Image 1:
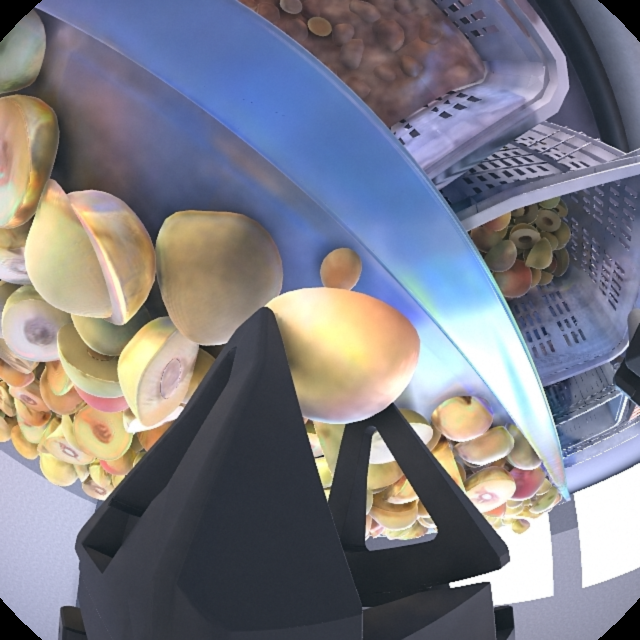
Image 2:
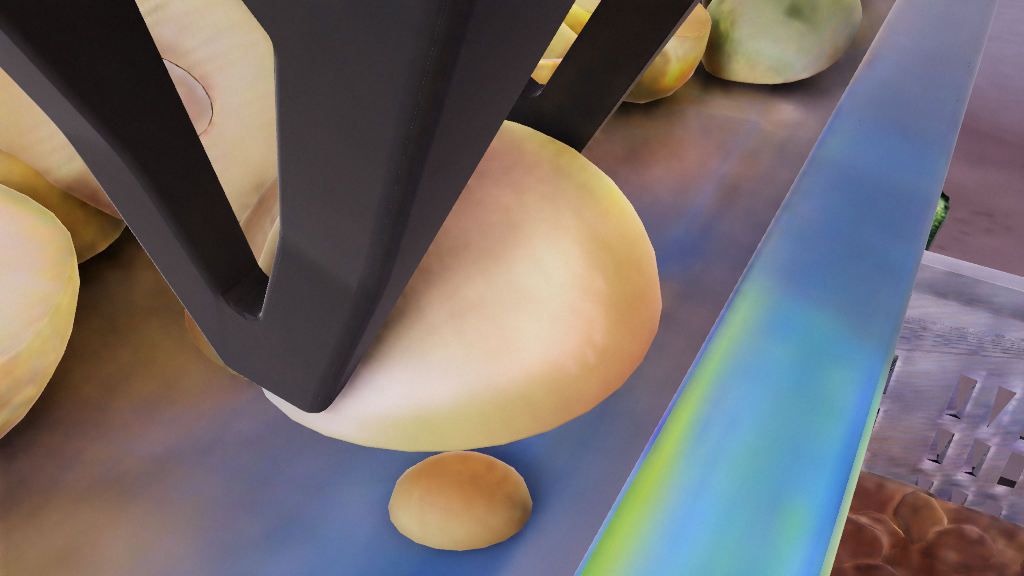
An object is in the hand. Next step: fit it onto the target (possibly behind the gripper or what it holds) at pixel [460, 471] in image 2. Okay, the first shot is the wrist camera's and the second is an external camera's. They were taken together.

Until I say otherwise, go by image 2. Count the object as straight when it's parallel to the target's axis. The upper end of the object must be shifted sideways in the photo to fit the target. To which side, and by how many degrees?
Right, 6°
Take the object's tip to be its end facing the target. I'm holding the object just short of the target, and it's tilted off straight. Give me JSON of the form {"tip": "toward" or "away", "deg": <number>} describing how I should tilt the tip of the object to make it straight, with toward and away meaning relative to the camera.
{"tip": "away", "deg": 3}
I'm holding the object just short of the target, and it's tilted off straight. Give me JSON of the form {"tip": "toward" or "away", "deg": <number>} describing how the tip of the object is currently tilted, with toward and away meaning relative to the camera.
{"tip": "toward", "deg": 3}
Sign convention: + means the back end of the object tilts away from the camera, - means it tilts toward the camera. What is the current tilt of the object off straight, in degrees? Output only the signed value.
+3
